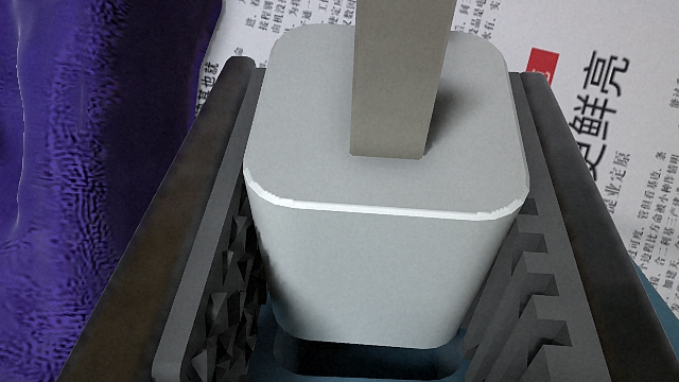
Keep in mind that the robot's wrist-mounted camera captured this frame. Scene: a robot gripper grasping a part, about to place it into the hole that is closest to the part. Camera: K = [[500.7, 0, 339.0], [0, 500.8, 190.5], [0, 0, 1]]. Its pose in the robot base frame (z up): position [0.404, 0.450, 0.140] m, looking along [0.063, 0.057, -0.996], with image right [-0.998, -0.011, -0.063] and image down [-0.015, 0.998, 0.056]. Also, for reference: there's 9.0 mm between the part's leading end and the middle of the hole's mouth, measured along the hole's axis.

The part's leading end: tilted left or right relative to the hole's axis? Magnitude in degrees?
3° left

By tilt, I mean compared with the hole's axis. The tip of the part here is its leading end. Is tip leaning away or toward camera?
away

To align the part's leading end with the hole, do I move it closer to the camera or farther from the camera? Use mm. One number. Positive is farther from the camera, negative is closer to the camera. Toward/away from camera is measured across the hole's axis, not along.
-0.1

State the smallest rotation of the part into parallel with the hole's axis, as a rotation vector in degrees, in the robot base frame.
[24, 1, 3]

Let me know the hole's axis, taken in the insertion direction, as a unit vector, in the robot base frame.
[0.00, 0.91, -0.42]

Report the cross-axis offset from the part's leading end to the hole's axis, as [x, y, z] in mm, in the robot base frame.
[-0.1, 0.1, 0.1]
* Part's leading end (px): (368, 258)
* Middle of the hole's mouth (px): (368, 307)
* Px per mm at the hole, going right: 6.6
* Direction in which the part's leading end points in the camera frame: [-0.01, 0.61, 0.79]
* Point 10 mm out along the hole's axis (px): (368, 253)
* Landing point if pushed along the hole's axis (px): (367, 307)
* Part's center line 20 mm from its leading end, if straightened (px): (370, 127)
